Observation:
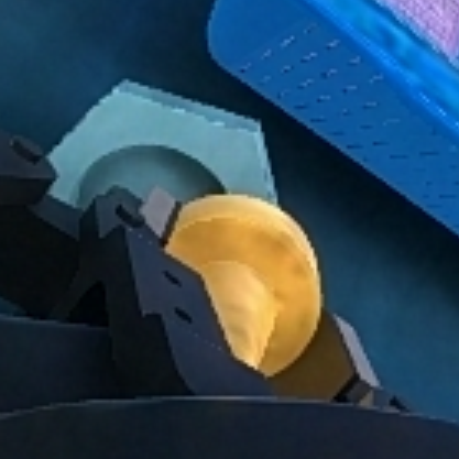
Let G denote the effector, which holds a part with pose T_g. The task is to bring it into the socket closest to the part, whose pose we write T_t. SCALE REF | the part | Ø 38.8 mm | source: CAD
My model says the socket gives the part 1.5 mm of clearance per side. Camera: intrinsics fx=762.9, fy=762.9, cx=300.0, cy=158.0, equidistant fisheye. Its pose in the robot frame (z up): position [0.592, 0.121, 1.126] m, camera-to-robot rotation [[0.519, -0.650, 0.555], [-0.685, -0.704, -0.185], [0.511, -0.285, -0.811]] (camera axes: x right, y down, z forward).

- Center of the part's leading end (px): x=230, y=275
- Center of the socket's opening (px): x=150, y=231
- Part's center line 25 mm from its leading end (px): x=224, y=320
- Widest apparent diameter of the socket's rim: 176 px
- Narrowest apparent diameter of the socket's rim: 163 px
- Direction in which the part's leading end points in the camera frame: [-0.03, -0.21, 0.98]
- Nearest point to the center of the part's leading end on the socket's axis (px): x=143, y=245
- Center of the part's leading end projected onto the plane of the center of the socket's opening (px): x=233, y=260

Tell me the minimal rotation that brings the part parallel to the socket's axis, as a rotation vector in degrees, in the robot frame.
[0, -1, 0]

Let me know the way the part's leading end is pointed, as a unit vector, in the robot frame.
[0.66, -0.01, -0.75]

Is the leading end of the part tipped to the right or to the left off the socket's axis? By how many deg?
0 deg
